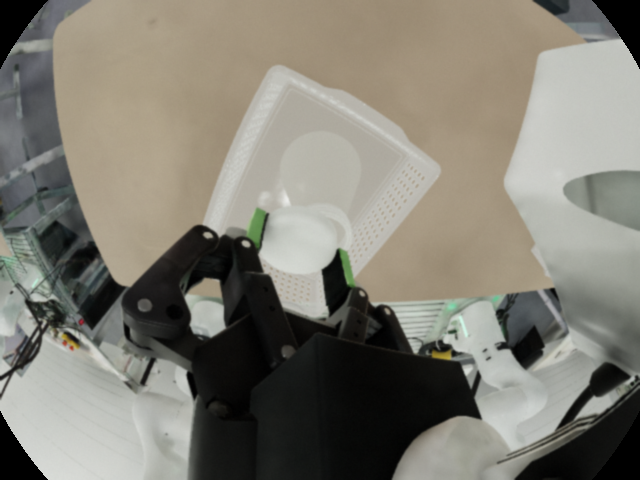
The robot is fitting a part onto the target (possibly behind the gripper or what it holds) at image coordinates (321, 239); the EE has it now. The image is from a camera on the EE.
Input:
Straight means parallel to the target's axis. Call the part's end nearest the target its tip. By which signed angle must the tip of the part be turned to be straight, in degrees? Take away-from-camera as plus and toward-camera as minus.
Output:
+10°

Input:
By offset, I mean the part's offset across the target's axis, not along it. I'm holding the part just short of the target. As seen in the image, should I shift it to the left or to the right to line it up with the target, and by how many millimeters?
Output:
To the right, 16.4 mm

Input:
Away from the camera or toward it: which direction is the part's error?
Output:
Toward the camera.
